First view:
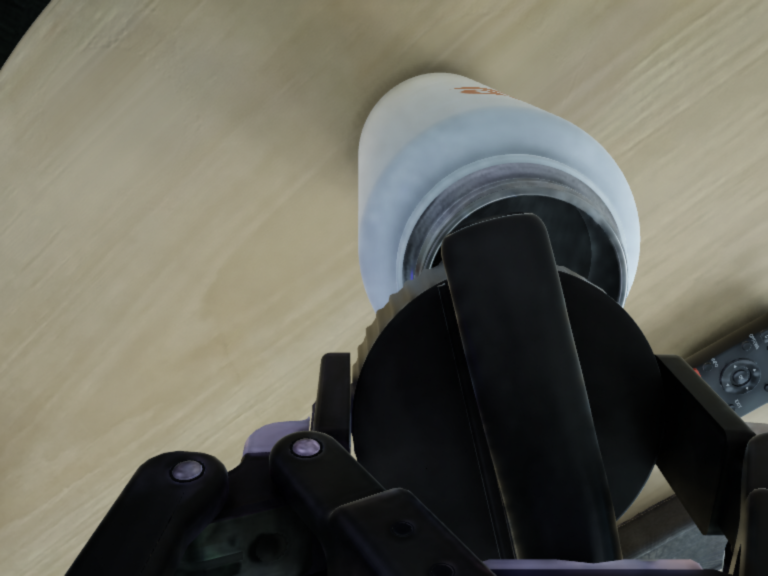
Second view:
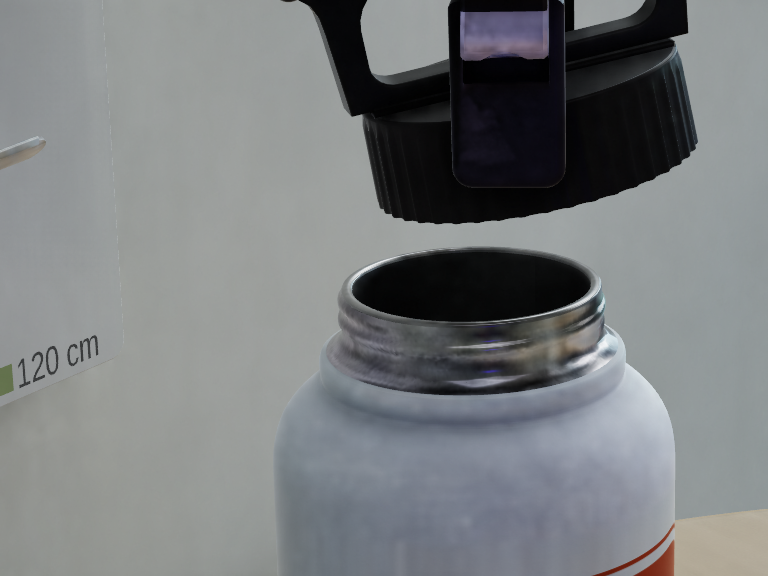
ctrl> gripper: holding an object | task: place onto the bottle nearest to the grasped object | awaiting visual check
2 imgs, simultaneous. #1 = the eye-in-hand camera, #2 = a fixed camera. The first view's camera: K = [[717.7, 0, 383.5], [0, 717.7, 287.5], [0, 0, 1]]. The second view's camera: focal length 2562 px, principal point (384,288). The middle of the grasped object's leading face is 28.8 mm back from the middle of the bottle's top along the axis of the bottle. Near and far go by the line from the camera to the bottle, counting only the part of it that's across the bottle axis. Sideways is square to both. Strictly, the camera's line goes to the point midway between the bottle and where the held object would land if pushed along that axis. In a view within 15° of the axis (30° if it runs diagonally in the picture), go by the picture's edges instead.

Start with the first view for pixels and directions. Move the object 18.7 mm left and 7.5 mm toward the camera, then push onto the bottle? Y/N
No. That move goes the wrong way. Swing the object's back end 4 deg left and 9 deg away from the camera, pivoting on its leading end. Shift the object 18.7 mm right and 7.5 mm toward the camera. Then slide it straight on.
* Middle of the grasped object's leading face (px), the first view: (492,391)
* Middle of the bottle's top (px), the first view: (524,290)
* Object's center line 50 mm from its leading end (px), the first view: (544,479)
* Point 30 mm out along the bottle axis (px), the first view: (552,334)
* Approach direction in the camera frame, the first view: [-0.04, -0.34, 0.94]
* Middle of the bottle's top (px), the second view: (470,282)
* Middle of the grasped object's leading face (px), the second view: (537,171)
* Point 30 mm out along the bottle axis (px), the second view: (468,150)
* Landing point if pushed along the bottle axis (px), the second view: (538,300)
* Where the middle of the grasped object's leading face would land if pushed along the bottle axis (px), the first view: (473,342)
